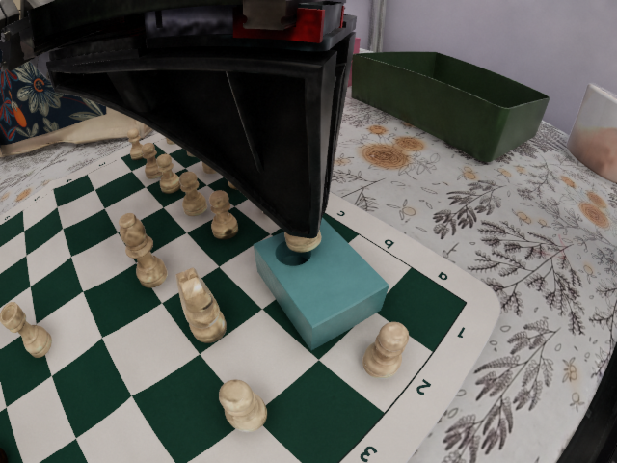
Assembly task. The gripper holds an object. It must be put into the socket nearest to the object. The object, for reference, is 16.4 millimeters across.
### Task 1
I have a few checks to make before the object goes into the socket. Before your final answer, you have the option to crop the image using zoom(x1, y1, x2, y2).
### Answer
zoom(250, 200, 350, 300)
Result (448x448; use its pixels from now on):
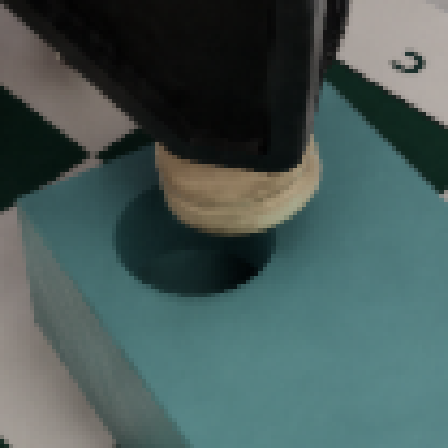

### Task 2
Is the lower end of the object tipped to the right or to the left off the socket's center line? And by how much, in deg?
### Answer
10° right

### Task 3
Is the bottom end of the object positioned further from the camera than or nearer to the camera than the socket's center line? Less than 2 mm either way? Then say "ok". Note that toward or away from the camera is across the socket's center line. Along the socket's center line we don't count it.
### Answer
further

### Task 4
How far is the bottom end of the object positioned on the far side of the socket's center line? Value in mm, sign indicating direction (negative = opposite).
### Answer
2.5

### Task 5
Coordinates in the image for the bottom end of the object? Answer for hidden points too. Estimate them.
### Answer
(242, 181)

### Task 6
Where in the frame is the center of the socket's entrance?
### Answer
(195, 234)

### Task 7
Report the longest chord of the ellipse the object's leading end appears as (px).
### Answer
158

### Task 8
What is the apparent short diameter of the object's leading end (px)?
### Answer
105

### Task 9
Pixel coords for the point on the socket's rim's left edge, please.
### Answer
(113, 235)

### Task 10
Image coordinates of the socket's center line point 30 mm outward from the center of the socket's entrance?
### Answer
(189, 5)

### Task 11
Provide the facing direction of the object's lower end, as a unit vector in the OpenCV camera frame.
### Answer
[0.16, 0.74, 0.65]

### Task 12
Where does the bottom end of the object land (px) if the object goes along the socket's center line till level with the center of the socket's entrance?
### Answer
(242, 216)
